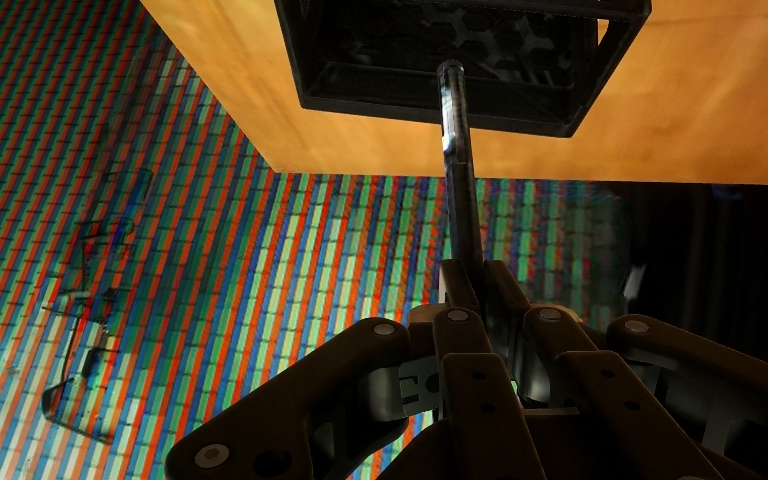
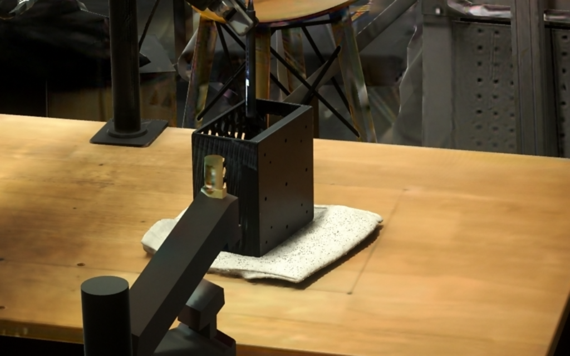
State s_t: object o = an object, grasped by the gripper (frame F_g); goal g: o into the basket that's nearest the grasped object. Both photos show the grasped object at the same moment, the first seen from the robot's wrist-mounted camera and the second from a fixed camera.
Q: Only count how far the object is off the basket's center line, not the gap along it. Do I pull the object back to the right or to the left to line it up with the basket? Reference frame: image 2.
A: left
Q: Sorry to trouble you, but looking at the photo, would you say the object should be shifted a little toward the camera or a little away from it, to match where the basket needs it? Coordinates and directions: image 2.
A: toward
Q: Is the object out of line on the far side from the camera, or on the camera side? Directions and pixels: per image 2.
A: On the far side from the camera, 3 mm.
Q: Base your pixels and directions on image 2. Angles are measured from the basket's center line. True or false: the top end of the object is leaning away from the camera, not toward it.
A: True
